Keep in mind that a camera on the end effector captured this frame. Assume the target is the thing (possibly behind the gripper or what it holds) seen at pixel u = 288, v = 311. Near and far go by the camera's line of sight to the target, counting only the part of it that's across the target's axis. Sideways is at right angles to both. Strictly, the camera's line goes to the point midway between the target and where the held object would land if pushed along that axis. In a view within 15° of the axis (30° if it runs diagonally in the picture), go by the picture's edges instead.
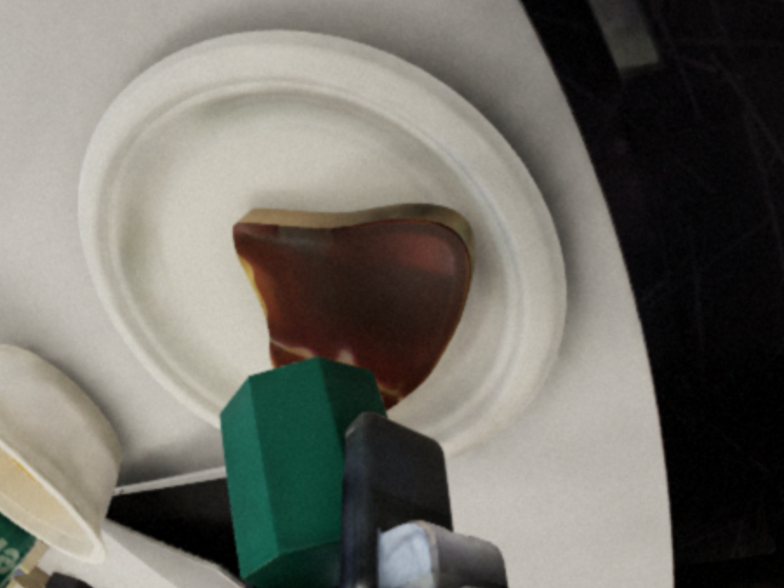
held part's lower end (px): (301, 408)
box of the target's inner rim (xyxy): [104, 79, 526, 458]
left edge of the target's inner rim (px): (104, 207)
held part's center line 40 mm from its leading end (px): (337, 566)
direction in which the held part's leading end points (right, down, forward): [-0.21, -0.79, 0.58]
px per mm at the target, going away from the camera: 2.5
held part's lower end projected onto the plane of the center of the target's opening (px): (340, 332)
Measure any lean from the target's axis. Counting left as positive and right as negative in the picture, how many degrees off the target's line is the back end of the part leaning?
-32°
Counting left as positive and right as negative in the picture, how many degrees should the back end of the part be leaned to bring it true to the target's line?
32°
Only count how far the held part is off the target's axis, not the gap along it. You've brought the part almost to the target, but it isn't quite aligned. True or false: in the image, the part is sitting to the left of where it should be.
False
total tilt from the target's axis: 32°
